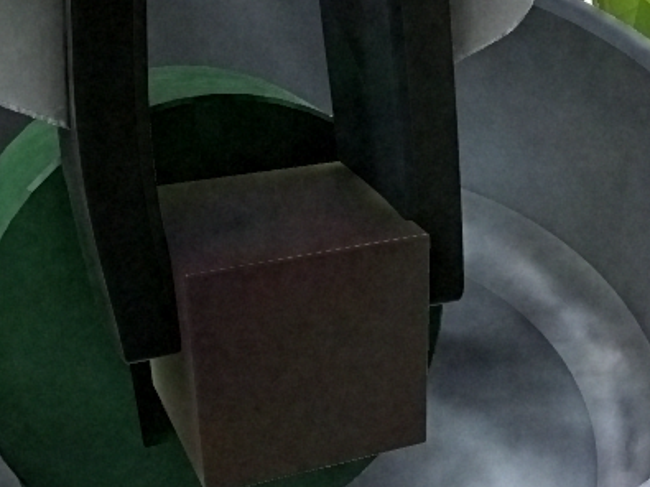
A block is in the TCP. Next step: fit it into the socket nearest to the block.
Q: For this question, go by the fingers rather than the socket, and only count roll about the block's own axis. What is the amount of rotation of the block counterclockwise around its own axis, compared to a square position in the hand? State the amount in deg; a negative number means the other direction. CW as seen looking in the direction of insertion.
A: -1.0

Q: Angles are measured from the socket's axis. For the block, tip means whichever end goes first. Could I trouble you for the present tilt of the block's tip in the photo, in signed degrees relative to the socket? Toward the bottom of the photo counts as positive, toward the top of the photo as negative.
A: -3.4°

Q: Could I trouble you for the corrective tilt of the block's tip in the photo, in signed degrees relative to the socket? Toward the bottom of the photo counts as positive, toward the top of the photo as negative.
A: +3.4°
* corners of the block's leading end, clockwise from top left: x=128, y=188, x=341, y=159, x=345, y=346, x=152, y=385
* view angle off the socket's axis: 27.7 degrees
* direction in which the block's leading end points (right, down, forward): [-0.42, -0.43, 0.80]
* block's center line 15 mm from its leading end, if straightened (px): x=286, y=318

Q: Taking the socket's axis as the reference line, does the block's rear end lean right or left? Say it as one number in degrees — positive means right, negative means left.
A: -0.4
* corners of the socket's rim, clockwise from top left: x=112, y=265, x=312, y=227, x=327, y=402, x=144, y=448
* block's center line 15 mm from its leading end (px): x=285, y=325
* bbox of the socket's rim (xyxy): [112, 227, 327, 448]
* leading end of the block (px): x=245, y=273
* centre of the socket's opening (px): x=228, y=338

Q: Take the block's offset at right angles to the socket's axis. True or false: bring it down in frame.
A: True

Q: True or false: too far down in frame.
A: False

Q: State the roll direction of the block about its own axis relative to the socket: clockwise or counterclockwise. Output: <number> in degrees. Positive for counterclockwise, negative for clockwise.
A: -1.4
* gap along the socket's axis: 8.0 mm
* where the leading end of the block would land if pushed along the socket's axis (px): x=227, y=253
